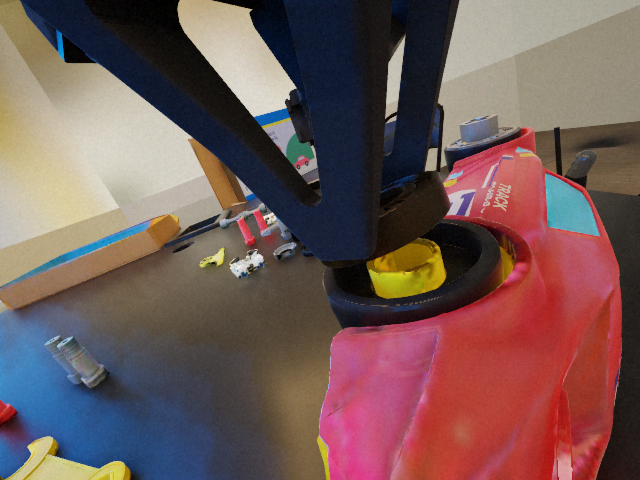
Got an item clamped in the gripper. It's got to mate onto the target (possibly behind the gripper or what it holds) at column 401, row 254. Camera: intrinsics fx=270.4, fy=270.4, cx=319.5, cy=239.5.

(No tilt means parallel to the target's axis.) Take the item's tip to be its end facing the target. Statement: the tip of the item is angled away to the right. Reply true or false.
true
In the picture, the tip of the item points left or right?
right
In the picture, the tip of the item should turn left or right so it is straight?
left
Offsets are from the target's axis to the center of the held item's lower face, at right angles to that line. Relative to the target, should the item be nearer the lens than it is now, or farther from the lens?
Nearer
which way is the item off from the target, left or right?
left
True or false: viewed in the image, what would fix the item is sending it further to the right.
True
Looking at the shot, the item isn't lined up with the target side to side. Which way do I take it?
Right
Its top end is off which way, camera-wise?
Away from the camera.
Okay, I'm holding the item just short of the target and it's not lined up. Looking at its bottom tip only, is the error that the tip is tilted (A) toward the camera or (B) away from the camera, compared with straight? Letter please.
A
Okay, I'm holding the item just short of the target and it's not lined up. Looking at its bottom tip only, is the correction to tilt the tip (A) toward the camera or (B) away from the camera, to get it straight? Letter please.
B
